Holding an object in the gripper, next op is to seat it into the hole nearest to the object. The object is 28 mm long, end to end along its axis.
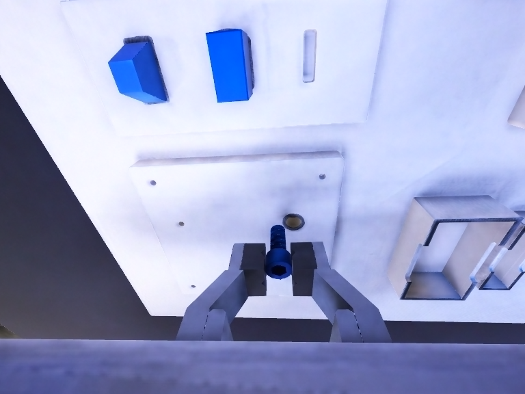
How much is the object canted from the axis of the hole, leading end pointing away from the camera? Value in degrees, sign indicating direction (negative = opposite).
+1
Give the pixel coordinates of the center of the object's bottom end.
(277, 229)
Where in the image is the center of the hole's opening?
(293, 222)
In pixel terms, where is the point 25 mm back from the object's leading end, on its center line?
(278, 265)
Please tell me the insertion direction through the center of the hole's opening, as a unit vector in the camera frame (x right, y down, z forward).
[0.06, -0.54, 0.84]
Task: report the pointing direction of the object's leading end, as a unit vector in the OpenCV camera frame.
[0.04, -0.53, 0.85]
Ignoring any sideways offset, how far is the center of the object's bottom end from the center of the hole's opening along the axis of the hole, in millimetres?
7.1 mm
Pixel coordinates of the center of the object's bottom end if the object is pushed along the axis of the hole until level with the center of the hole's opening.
(277, 221)
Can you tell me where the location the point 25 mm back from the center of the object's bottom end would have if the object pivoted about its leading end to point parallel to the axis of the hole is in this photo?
(277, 265)
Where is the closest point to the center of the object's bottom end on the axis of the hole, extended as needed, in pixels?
(294, 230)
